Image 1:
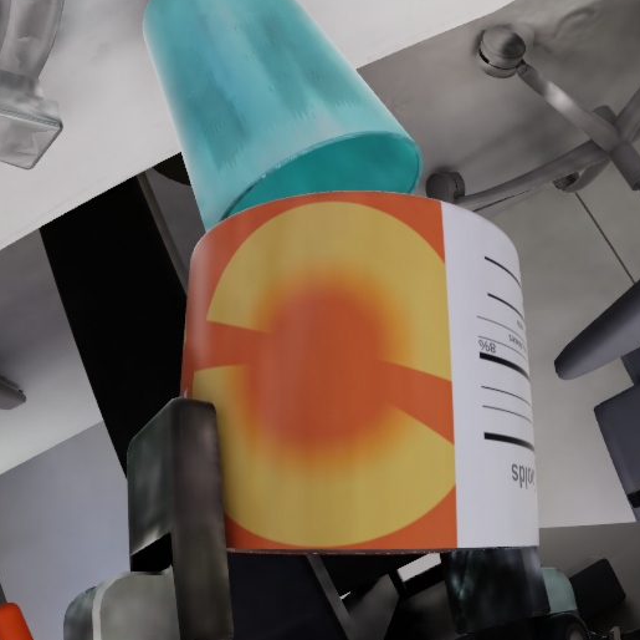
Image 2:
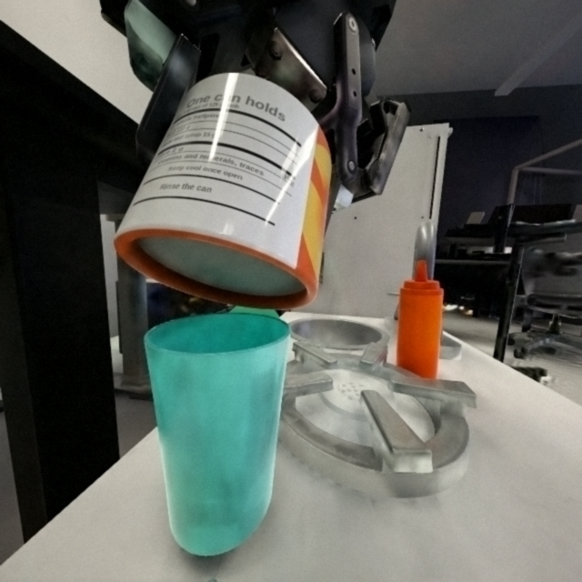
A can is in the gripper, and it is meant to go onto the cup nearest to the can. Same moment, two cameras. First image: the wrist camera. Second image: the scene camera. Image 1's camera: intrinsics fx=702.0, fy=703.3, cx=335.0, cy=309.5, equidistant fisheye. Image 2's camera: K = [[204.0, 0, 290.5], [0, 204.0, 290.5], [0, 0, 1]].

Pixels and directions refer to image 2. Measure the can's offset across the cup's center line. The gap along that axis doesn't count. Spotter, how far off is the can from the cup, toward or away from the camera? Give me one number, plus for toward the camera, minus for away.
+0.6 mm
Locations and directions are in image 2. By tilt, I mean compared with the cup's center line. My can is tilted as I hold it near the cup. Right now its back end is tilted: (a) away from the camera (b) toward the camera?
a
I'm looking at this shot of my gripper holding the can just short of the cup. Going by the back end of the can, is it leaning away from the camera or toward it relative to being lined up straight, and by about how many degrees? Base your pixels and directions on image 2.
Away from the camera, 21.7°
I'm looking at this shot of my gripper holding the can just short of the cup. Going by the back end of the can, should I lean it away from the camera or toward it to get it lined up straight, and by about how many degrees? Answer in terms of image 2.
Toward the camera, 21.7°
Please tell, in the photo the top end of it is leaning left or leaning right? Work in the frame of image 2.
right
